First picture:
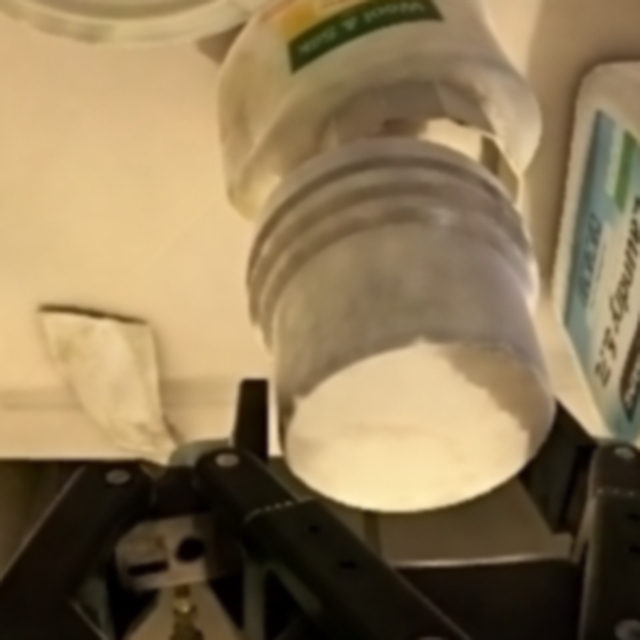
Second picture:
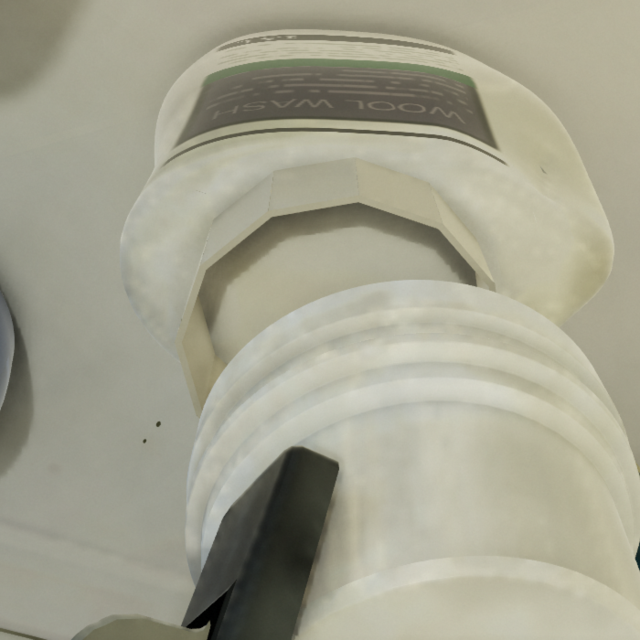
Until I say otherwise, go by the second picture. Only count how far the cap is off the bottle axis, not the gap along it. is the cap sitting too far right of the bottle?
yes
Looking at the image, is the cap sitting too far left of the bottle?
No
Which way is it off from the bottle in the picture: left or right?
Right
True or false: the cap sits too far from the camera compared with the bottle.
True
